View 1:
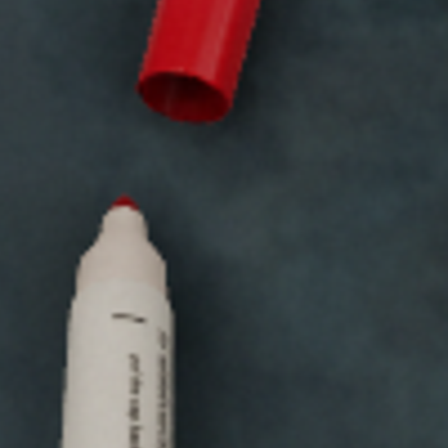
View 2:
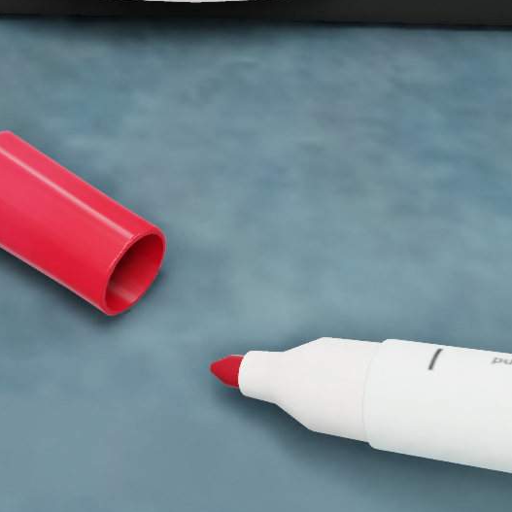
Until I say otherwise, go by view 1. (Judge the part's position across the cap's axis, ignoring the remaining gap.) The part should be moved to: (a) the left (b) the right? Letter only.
b

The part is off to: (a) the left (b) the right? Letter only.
a

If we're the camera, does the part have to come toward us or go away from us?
toward us

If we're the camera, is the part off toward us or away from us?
away from us

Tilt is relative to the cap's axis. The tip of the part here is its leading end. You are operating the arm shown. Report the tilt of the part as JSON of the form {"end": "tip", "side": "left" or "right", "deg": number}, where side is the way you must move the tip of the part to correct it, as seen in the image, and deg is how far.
{"end": "tip", "side": "right", "deg": 9}

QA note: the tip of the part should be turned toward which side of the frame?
Right

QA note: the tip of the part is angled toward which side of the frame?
Left

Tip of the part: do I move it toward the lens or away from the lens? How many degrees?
Toward the lens, 23°
